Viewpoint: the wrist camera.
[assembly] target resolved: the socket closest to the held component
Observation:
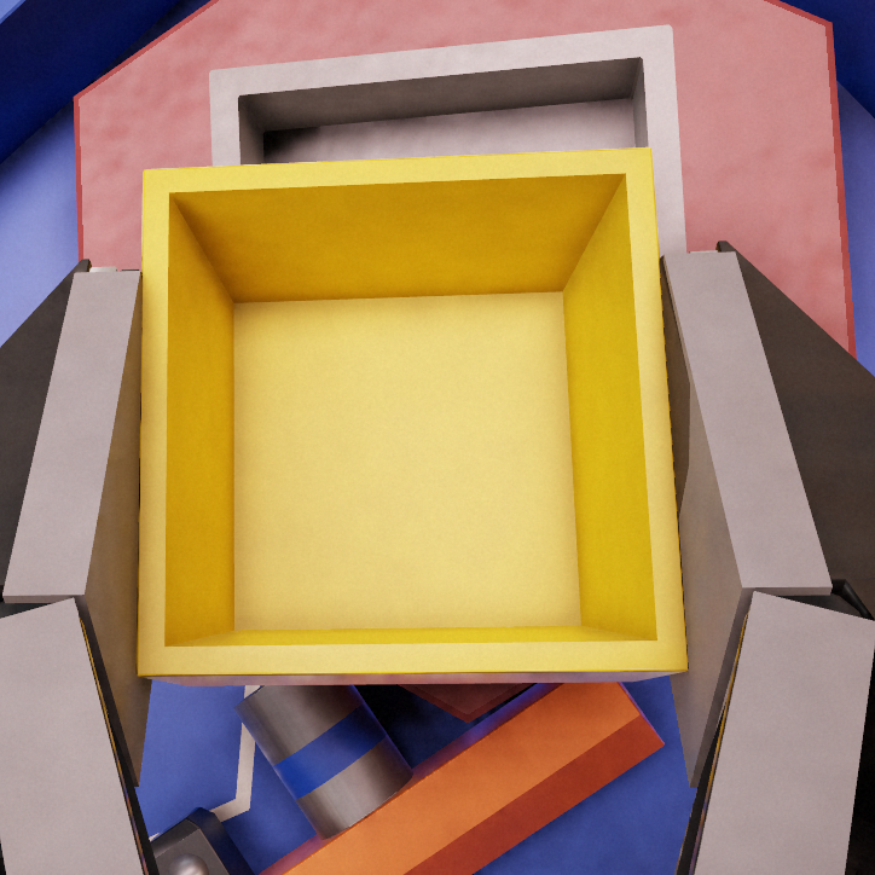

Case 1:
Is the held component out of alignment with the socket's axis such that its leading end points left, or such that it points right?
Left

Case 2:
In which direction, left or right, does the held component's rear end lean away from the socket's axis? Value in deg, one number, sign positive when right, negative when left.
5

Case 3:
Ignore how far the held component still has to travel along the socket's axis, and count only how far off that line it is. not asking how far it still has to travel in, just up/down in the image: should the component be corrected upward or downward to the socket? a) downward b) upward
b

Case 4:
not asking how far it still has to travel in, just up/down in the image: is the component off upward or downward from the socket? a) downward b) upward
a

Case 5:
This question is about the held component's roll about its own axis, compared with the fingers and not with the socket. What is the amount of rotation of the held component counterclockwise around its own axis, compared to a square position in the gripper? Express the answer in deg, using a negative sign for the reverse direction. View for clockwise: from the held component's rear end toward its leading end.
0

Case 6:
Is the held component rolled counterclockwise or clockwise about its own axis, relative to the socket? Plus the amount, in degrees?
Clockwise, 1 degree

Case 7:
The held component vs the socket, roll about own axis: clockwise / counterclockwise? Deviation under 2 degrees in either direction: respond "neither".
neither

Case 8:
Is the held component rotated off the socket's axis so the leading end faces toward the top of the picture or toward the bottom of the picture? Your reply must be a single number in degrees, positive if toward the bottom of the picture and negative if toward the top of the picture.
9

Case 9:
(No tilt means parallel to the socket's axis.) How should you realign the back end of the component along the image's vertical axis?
Tilt it down
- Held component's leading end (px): (401, 463)
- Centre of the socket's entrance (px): (445, 275)
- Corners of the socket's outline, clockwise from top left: (237, 95), (643, 56), (668, 470), (253, 488)
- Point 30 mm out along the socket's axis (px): (427, 225)
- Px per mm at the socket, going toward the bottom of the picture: 8.4

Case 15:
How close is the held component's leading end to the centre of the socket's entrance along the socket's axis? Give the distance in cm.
Can't tell exactly when looking along the axis: about 0.70 to 2.50 cm. A side view would help.
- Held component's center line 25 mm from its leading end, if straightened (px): (376, 454)
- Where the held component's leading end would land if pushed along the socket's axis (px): (413, 468)
